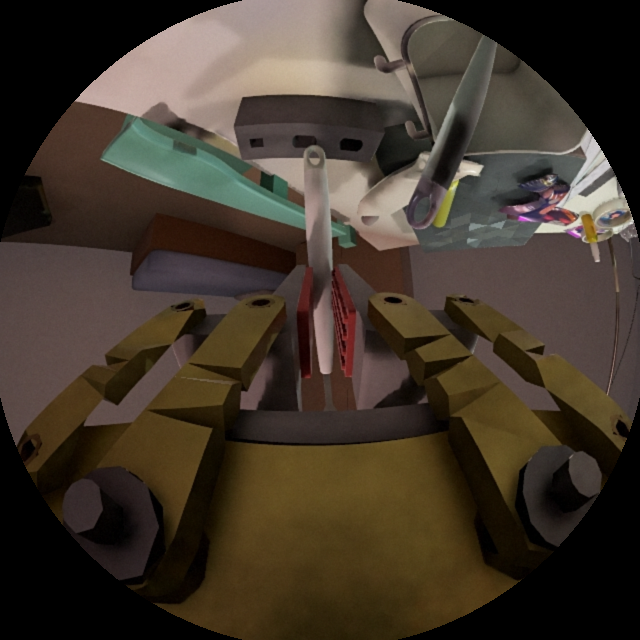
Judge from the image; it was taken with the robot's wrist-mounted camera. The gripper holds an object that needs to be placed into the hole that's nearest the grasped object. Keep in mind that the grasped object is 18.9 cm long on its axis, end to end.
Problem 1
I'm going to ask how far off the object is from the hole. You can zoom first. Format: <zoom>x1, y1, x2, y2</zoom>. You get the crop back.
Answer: <zoom>270, 110, 370, 210</zoom>
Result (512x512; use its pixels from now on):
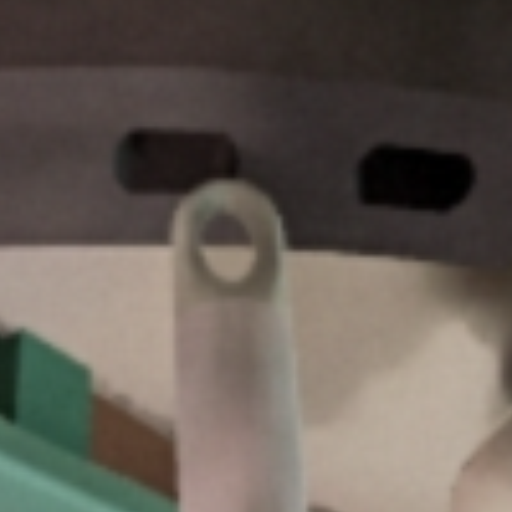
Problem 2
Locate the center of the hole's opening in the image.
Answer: (175, 162)
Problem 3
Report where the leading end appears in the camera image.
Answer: (223, 189)
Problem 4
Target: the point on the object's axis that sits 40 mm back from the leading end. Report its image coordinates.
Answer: (239, 436)
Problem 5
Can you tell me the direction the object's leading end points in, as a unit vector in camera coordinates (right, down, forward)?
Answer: [-0.05, -1.00, 0.02]
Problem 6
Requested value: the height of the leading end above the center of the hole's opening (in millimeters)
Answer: 9.8 mm
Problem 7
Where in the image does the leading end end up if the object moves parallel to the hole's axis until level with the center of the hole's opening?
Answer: (222, 141)
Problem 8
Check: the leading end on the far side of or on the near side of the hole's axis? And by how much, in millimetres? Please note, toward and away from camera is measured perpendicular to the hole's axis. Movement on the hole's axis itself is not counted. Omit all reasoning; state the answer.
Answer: Near side, 4.0 mm
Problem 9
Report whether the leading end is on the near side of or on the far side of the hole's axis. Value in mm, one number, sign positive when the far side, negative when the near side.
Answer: -4.0
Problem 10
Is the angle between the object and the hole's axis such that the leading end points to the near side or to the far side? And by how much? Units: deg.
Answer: Near side, 1 degree
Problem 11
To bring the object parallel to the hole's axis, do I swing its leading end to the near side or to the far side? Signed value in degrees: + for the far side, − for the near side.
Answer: +1
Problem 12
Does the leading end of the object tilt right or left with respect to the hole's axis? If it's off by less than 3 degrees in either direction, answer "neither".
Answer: neither
